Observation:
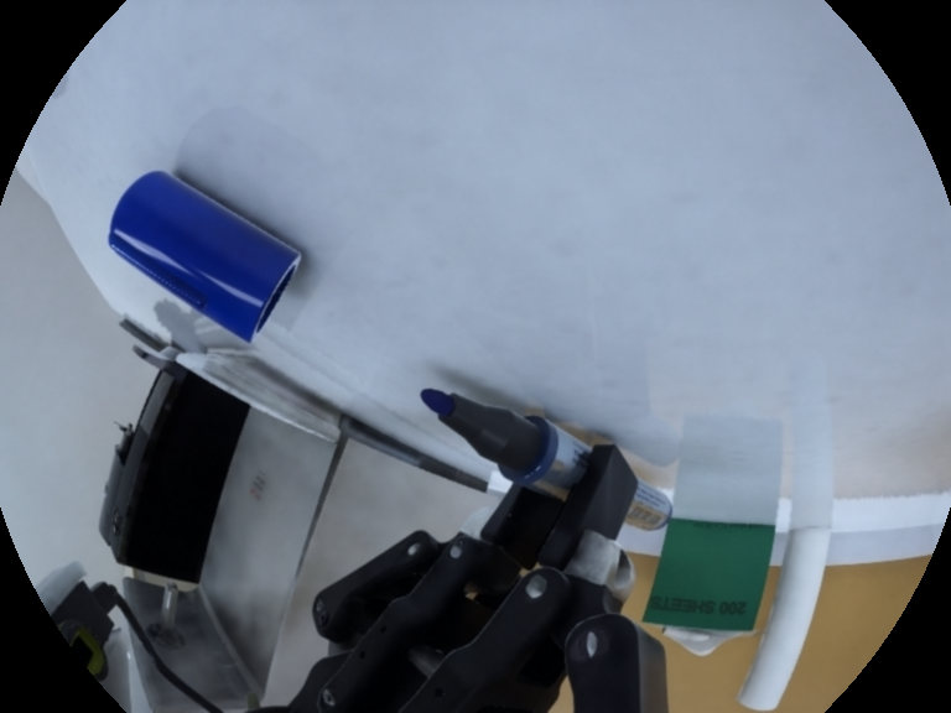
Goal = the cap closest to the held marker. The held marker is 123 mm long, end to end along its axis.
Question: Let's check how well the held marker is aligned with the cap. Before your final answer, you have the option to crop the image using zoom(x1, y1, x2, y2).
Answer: zoom(160, 180, 490, 510)
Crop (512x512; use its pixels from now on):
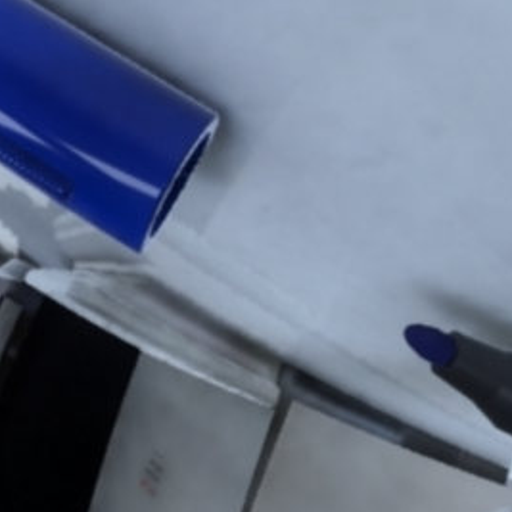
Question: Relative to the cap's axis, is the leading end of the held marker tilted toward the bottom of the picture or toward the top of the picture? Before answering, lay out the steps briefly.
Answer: Leading end at (404, 329)
10 mm back along its center line: (462, 361)
If it were straight, that would be at (462, 359)
The difference has a component of 2.5 px toward the bottom of the picture
At about 7.05 px/mm, that's 2.5 / 7.05 = 0.4 mm
Its back end leans asin(0.4 / 10) = 2° that way, so its leading end points toward the top of the picture
So: up
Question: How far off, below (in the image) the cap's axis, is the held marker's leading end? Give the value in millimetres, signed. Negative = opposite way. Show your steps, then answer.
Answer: Leading end at (404, 329), cap at (179, 184)
Gap along the axis ≈ 33.9 mm
Pushed straight in, it lands at (173, 200)
Its miss has a component of 16.5 px toward the bottom of the picture
Scale that way ≈ 8.78 px/mm
Offset = 16.5 / 8.78 = 1.9 mm
So: 1.9
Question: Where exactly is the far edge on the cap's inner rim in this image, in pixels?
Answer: (183, 187)
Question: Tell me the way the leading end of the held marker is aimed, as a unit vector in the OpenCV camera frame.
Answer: [-0.74, -0.50, -0.46]
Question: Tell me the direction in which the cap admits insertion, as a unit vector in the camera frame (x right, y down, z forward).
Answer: [-0.75, -0.47, -0.47]
